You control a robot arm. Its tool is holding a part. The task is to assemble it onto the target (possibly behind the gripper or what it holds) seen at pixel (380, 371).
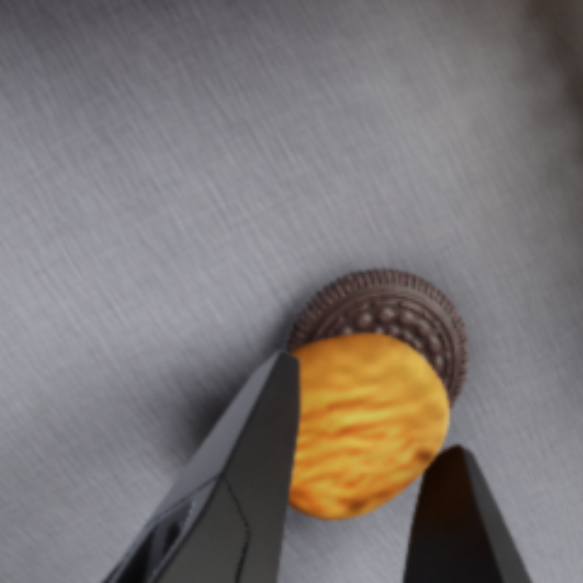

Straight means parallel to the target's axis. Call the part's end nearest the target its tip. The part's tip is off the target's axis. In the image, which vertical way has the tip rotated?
Up

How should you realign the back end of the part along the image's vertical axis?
Tilt it up

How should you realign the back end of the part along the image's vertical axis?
Tilt it up

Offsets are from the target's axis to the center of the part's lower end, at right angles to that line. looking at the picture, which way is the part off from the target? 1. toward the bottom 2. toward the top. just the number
1

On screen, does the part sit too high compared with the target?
No

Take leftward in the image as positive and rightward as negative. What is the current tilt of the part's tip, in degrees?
3°

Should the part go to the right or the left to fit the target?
It should go to the right.

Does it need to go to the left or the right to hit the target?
right
